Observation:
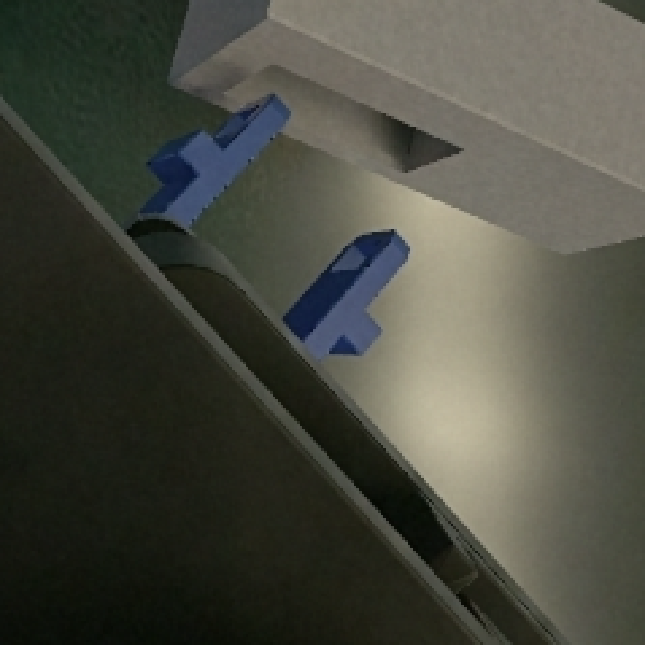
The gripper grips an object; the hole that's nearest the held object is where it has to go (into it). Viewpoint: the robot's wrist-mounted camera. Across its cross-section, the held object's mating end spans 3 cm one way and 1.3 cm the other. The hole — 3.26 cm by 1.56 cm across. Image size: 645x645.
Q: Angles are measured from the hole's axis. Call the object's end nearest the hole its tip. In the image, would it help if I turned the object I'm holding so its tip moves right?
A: No

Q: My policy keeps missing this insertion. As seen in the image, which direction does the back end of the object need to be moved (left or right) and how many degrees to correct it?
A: Right, 27 degrees

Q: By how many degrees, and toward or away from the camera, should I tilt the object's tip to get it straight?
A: 7 degrees, toward the camera.

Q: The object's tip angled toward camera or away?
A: away

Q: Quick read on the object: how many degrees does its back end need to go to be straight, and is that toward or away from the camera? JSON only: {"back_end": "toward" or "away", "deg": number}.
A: {"back_end": "away", "deg": 7}
